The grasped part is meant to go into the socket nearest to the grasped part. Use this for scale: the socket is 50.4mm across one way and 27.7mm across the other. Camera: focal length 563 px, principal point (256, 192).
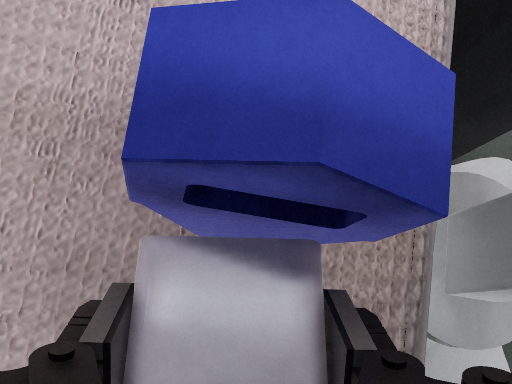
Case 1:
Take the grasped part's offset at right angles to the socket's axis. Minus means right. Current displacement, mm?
9.7 mm

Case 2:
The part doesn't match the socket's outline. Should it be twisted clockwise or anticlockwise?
clockwise

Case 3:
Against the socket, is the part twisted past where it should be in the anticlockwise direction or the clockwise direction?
anticlockwise

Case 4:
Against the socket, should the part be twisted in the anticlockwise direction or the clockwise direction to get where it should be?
clockwise

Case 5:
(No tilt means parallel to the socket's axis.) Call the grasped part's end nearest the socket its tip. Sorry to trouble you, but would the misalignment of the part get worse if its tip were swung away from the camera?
Yes

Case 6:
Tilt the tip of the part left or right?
Right

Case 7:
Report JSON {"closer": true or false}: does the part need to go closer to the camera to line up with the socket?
{"closer": true}

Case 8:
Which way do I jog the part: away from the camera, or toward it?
toward

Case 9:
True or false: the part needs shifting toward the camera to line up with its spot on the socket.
True
